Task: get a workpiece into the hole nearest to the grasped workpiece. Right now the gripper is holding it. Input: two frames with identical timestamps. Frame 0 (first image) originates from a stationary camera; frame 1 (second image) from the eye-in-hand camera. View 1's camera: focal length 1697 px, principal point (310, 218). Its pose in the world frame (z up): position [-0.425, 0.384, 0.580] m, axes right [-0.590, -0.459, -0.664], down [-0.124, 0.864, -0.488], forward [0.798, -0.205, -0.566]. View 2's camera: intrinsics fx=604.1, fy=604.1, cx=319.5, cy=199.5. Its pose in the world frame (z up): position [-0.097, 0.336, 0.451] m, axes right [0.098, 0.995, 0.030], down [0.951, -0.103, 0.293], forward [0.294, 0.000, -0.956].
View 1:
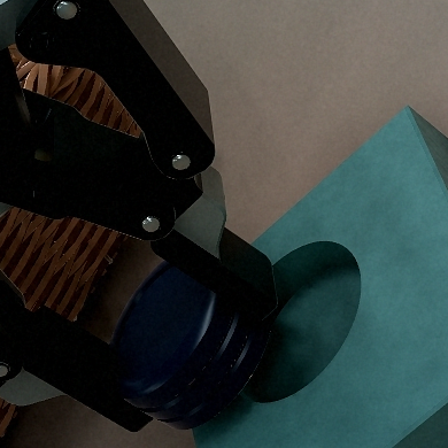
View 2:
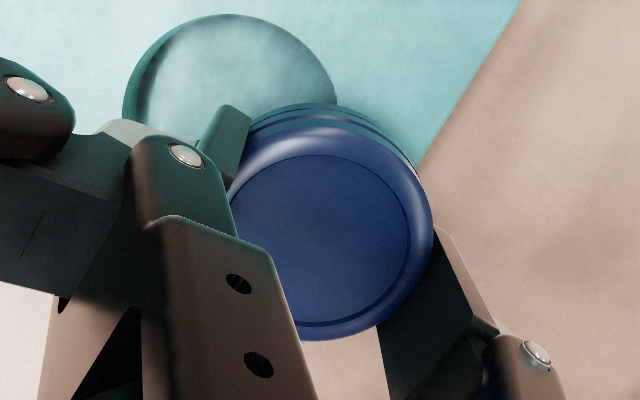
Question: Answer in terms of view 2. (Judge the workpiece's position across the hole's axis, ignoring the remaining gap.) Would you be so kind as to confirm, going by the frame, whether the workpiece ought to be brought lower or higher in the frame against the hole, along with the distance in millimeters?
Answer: Higher, 16 mm

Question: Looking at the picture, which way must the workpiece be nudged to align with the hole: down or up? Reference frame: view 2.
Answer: Up

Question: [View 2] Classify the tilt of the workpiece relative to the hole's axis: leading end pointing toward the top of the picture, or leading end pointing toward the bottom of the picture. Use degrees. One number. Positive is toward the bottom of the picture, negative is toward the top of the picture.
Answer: -5

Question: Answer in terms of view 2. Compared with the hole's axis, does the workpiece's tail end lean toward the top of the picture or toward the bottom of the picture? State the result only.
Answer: down
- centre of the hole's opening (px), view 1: (292, 320)
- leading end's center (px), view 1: (216, 353)
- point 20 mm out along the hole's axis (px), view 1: (238, 284)
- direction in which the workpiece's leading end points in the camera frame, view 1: [0.71, 0.50, 0.49]
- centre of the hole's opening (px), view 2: (232, 128)
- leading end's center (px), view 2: (312, 204)
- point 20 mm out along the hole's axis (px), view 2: (220, 147)
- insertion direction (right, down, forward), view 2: [-0.03, -0.29, 0.96]
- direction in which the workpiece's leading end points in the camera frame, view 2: [-0.03, -0.38, 0.93]
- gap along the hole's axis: 4 mm
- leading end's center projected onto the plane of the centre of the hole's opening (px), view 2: (312, 199)
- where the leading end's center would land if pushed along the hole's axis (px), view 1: (226, 360)
